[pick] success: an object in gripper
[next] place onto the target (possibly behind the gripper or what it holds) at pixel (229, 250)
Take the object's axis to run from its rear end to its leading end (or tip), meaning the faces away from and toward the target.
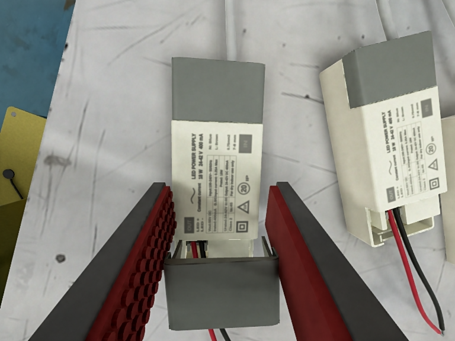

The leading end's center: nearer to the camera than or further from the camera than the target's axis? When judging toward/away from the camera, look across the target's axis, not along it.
Nearer
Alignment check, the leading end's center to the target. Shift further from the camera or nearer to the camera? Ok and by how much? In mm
1 mm further
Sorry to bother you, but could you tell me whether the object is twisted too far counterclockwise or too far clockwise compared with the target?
Counterclockwise
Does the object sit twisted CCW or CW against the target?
It sits twisted 3° CCW.
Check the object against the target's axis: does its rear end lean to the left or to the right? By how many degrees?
5° left
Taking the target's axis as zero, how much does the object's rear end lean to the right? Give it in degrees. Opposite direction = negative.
-5
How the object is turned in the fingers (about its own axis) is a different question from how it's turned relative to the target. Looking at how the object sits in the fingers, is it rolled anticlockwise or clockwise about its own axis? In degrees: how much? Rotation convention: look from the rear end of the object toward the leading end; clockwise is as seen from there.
2° anticlockwise
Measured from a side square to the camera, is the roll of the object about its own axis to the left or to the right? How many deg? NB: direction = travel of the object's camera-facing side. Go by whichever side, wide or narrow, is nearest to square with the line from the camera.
3° left
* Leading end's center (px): (223, 262)
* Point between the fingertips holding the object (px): (221, 207)
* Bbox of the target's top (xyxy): [208, 236, 249, 264]
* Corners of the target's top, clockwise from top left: (208, 238), (249, 236), (249, 261), (208, 264)
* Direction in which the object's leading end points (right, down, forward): [-0.02, -0.13, 0.99]
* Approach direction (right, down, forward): [-0.11, -0.12, 0.99]
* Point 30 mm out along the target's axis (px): (239, 299)
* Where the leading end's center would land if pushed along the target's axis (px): (221, 249)
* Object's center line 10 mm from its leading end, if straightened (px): (225, 278)
